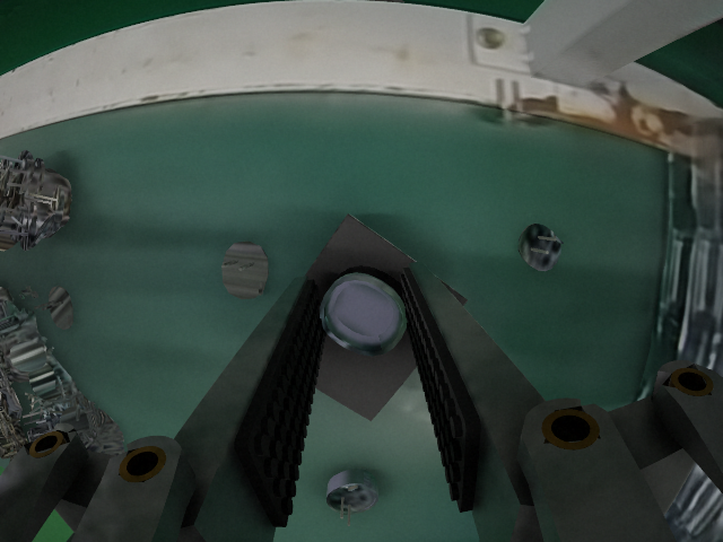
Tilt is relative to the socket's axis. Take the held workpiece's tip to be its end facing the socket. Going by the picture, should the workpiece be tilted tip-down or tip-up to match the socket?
tip-up
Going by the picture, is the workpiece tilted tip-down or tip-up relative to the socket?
tip-down
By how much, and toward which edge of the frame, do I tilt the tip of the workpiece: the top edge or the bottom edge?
5° toward the top edge
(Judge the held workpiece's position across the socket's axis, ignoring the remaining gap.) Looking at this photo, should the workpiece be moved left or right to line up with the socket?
It should be moved right.
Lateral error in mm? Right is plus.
-1.6 mm
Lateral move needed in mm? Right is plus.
1.6 mm
